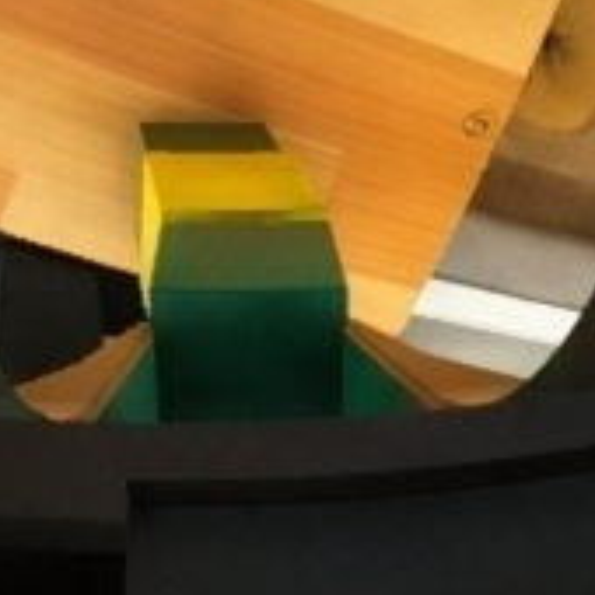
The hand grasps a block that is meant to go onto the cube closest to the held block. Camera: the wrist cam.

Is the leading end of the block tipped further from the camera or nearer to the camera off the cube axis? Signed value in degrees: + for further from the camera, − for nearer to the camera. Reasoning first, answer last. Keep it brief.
If it were straight, the block would be seen about 32° from end-on
It's seen about 25° from end-on
Its tail end leans 32 - 25 = 7° nearer to the camera, so its leading end points further from the camera
Answer: +7

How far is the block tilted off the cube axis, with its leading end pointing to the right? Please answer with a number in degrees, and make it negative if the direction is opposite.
+7

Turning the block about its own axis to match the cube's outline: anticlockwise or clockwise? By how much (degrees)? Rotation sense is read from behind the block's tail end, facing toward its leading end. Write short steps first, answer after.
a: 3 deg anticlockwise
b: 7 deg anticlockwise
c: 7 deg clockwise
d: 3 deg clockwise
Across its leading end, its midline runs from [161, 295] to [329, 294]
Matched to the cube, that would run from [161, 290] to [329, 298]
So it's rolled about 3° anticlockwise
Answer: d
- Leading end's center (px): [245, 295]
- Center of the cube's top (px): [241, 284]
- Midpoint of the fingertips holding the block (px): [240, 342]
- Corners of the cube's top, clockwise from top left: [160, 211], [329, 208], [315, 349], [154, 355]
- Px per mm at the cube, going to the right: 5.7
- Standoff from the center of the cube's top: 4.3 mm
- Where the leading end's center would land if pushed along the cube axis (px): [241, 284]
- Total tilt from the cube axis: 11 deg
